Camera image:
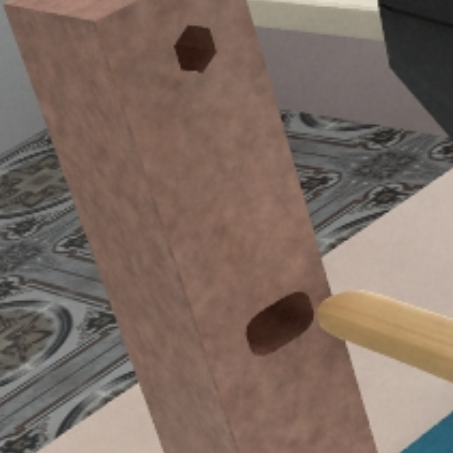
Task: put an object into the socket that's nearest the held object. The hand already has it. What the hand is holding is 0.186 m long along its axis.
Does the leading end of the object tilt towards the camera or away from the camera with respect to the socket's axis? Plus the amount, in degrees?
1° towards

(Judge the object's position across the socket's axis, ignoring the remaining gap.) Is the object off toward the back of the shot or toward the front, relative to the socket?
Toward the back

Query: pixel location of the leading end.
[328, 305]

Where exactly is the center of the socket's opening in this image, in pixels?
[280, 323]

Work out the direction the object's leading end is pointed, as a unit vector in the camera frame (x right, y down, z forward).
[-0.56, -0.27, 0.78]

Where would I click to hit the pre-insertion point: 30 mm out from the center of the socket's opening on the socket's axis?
[396, 369]

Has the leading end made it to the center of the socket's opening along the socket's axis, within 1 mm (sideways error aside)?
no

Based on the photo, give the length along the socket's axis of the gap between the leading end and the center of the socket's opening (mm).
6.7

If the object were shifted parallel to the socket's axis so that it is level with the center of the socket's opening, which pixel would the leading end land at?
[303, 296]

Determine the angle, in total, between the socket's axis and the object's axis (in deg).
1
